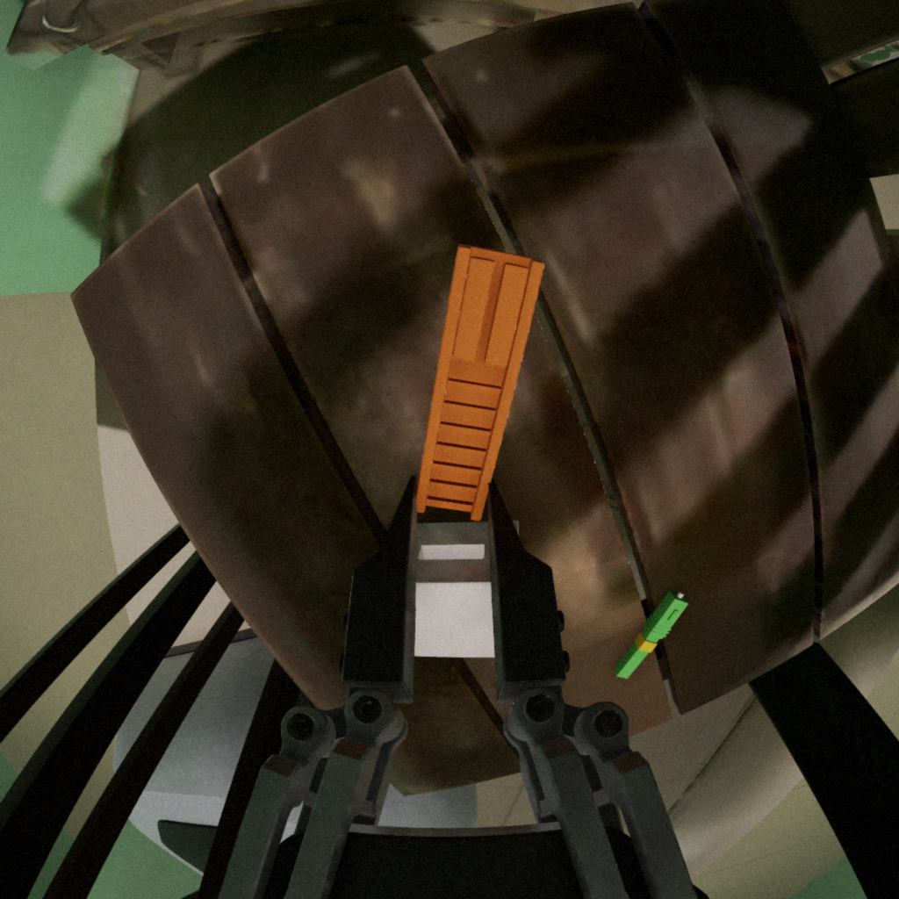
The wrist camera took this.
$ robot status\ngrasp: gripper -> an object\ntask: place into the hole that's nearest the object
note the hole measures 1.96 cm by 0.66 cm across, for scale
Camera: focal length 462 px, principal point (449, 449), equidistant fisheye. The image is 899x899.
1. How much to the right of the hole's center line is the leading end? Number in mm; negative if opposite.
0

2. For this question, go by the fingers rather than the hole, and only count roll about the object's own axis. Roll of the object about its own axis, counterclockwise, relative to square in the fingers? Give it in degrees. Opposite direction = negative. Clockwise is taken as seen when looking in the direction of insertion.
-1.4

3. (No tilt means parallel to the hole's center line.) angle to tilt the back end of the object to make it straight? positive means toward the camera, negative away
-4.6°

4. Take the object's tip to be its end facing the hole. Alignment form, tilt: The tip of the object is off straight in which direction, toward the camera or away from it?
The tip is off straight by 4.6° away from the camera.

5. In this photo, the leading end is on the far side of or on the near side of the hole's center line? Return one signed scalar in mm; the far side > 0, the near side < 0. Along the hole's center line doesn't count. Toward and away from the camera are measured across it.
+2

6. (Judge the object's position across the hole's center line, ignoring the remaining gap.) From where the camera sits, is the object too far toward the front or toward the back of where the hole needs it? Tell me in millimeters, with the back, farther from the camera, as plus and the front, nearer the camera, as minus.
+2 mm

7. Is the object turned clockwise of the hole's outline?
No.

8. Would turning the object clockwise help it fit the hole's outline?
Yes.

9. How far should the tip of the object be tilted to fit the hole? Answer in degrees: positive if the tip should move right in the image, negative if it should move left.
+15.1°

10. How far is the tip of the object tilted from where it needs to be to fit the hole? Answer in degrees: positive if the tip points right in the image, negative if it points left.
-15.1°
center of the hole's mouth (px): (451, 551)
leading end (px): (447, 510)
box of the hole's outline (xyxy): [417, 544, 484, 559]
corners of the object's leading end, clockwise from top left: (415, 499), (479, 508), (480, 522), (413, 512)
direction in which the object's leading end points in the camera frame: [-0.16, 0.84, 0.52]
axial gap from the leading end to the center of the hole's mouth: 14 mm
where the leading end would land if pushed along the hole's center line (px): (452, 547)
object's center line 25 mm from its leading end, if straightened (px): (437, 432)
